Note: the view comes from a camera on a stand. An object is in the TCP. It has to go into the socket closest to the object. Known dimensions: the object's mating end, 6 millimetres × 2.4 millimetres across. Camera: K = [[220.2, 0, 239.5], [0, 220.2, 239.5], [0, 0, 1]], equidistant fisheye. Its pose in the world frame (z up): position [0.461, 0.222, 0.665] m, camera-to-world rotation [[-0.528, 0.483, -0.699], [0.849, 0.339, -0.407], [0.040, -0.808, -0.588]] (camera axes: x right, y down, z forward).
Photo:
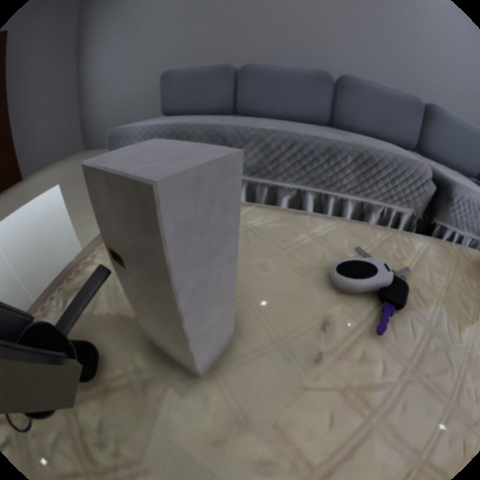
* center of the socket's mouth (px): (116,257)
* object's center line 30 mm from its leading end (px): (60,331)
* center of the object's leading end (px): (106,267)
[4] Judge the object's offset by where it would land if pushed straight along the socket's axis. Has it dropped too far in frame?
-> Yes
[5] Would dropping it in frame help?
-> No
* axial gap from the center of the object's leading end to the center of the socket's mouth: 4 mm
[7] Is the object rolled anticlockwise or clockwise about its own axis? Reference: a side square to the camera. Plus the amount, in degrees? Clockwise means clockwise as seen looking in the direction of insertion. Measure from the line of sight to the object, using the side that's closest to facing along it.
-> Hard to tell from this view: somewhere between 32 degrees anticlockwise and 62 degrees anticlockwise. I'd look again from closer, or from another side.
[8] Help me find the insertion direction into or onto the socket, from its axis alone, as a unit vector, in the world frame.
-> [-1.00, 0.00, 0.00]
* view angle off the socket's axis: 74 degrees
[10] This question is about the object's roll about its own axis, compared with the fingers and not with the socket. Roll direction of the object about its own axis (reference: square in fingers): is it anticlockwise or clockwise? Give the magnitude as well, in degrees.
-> Can't tell exactly from this view: somewhere between 32 degrees clockwise and 2 degrees clockwise. A closer look or another angle would help.
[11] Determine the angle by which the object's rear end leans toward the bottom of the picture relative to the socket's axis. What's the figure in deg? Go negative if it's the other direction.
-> 16
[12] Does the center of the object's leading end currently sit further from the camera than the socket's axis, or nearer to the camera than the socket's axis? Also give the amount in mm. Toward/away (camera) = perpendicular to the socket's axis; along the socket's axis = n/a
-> further, 6 mm
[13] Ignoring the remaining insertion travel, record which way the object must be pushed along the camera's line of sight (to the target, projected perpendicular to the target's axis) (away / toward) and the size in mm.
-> Toward, 6 mm
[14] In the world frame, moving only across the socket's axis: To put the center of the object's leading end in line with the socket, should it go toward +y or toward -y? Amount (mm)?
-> +y, 4 mm
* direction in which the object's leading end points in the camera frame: [0.36, -0.69, 0.63]
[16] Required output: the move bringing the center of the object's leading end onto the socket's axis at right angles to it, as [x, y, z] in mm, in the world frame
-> [0.0, 3.9, 4.1]
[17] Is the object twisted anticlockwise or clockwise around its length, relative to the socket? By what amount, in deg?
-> Unclear from this view: somewhere between 39 degrees clockwise and 9 degrees clockwise. I'd look again from closer, or from another side.
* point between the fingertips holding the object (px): (43,354)
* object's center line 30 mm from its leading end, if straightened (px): (44,313)
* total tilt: 16 degrees
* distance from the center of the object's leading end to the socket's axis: 6 mm
